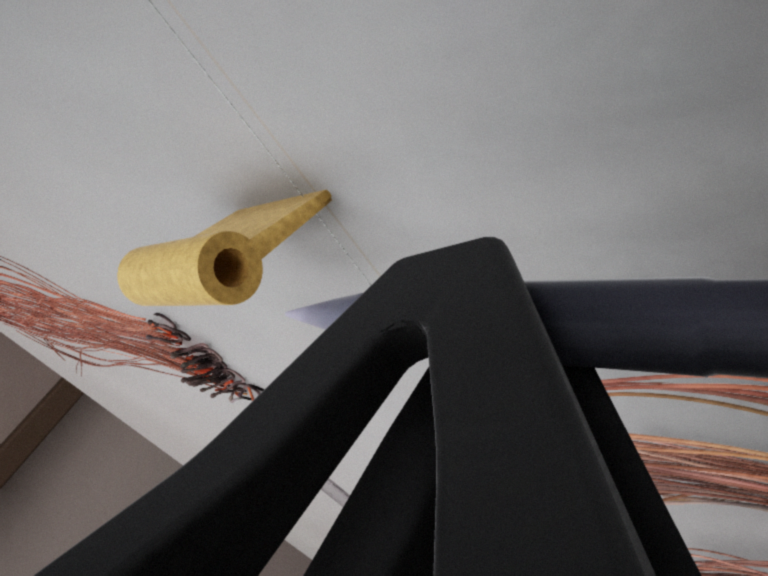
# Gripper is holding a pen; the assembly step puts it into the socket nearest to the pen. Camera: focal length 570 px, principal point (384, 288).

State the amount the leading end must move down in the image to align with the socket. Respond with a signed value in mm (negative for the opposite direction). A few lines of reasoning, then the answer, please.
Leading end at (286, 314), socket at (231, 267)
Gap along the axis ≈ 31.1 mm
Pushed straight in, it lands at (193, 313)
Its miss has a component of 43.6 px down in the image
Scale that way ≈ 4.9 px/mm
Offset = 43.6 / 4.9 = 8.9 mm
Final answer: -8.9
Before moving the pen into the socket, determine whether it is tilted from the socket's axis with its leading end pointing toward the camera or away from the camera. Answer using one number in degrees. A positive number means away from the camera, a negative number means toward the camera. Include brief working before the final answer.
Leading end at (286, 314)
50 mm back along its center line: (596, 325)
If it were straight, that would be at (586, 315)
The difference has a component of 9.9 px away from the camera
At about 4.46 px/mm, that's 9.9 / 4.46 = 2.2 mm
Its rear end leans asin(2.2 / 50) = 3° that way, so its leading end points toward the camera
Final answer: -3
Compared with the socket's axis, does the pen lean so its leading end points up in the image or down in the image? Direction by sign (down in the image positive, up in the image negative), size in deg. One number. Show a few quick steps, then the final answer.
Leading end at (286, 314)
50 mm back along its center line: (596, 325)
If it were straight, that would be at (586, 315)
The difference has a component of 11.4 px down in the image
At about 9.96 px/mm, that's 11.4 / 9.96 = 1.1 mm
Its rear end leans asin(1.1 / 50) = 1° that way, so its leading end points up in the image
Final answer: -1
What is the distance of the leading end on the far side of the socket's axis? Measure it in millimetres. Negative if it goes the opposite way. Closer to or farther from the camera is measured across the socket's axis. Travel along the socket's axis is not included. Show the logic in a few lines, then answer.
Leading end at (286, 314), socket at (231, 267)
Gap along the axis ≈ 31.1 mm
Pushed straight in, it lands at (193, 313)
Its miss has a component of 40.3 px toward the camera
Scale that way ≈ 4.48 px/mm
Offset = 40.3 / 4.48 = 9.0 mm
Final answer: -9.0
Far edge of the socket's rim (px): (248, 267)
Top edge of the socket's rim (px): (230, 247)
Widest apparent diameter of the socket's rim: 40 px
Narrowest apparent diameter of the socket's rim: 35 px
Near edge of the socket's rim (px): (213, 268)
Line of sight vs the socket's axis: 31°
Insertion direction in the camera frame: [-0.71, 0.03, 0.70]
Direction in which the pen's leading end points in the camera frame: [-0.74, 0.01, 0.67]
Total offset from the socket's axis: 12.7 mm
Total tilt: 3°
